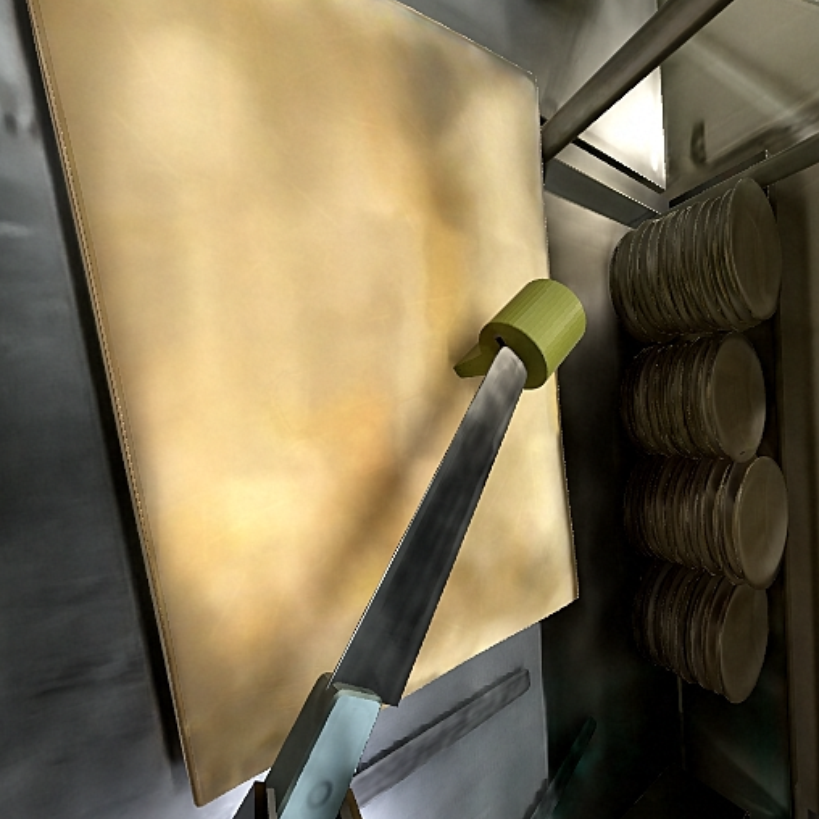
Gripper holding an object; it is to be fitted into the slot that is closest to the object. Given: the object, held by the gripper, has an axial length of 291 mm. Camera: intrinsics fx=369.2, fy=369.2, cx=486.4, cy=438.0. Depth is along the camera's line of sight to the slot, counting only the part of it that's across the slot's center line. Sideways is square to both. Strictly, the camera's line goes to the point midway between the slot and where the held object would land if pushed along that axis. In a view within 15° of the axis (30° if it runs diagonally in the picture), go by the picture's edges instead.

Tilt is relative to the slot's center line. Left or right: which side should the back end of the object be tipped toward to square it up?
Left

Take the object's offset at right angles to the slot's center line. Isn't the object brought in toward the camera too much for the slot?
Yes

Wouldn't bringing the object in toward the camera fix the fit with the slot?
No
